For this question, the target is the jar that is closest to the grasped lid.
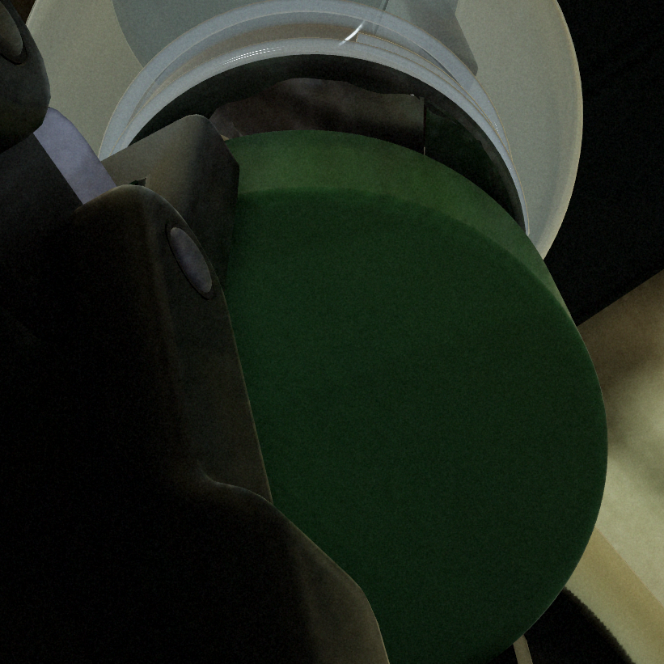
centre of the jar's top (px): [315, 269]
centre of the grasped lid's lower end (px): [303, 390]
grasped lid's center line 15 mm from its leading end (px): [307, 463]
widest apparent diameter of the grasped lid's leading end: 545 px
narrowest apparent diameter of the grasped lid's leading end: 484 px
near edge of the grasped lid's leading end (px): [281, 129]
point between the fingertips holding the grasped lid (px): [279, 411]
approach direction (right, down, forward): [-0.08, -0.39, 0.92]
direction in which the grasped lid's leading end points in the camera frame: [-0.08, -0.32, 0.94]
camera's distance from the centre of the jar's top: 12.9 cm
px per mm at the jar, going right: 9.1
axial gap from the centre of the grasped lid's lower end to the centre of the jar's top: 4.2 mm
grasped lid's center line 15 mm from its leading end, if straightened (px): [308, 472]
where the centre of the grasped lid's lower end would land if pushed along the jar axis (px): [301, 370]
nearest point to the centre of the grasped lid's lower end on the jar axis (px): [317, 286]

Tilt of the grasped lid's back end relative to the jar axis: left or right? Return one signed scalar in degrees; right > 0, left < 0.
0

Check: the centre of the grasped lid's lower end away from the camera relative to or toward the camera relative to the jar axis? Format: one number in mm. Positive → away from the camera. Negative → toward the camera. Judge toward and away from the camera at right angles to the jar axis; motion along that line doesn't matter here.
12.8

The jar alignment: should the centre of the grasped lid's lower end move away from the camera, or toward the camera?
toward

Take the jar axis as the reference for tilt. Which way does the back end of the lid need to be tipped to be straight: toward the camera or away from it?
The back end needs to be tipped away from the camera.
